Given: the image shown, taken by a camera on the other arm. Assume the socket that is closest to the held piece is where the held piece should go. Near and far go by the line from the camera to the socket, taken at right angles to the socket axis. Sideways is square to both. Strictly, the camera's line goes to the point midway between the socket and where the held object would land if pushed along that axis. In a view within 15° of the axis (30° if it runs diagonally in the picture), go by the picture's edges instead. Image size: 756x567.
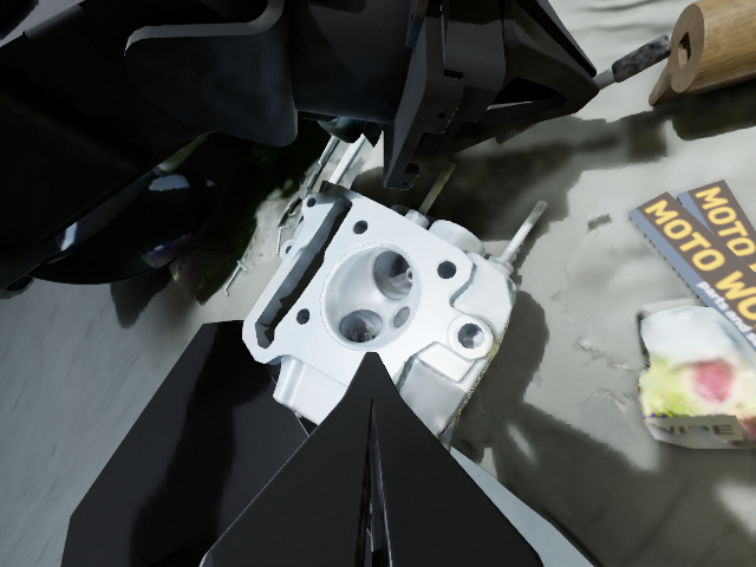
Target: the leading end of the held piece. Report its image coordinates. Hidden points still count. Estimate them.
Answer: (670, 43)

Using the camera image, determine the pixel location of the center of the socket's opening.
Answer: (684, 51)

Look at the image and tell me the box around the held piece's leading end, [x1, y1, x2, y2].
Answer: [667, 30, 672, 55]

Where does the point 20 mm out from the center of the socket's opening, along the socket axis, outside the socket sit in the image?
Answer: (626, 70)

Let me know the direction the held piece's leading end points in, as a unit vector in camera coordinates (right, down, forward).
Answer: [0.64, -0.16, -0.75]

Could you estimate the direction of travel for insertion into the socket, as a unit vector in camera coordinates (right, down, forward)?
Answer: [0.89, -0.09, -0.45]

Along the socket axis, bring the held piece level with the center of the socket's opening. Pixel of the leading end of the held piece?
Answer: (688, 36)

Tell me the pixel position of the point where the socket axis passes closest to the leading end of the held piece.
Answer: (666, 56)

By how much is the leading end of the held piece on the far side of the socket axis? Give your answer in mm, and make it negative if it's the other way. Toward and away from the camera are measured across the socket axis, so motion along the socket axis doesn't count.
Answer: -2.2

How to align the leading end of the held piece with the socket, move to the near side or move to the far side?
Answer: far side

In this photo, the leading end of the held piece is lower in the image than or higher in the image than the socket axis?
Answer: higher

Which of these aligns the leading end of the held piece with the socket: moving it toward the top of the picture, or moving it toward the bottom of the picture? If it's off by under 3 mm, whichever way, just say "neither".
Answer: down

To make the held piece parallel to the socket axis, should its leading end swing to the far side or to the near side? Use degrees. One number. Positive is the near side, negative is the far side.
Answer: -17

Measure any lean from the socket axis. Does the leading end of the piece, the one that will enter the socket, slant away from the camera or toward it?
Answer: toward

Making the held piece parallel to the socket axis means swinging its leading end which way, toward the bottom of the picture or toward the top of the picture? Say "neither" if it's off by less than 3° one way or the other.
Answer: down

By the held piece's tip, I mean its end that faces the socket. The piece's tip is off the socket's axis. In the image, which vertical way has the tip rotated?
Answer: Up

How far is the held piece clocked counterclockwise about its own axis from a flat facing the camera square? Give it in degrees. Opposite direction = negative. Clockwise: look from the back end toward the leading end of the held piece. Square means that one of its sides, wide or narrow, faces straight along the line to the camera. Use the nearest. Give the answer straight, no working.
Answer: 25
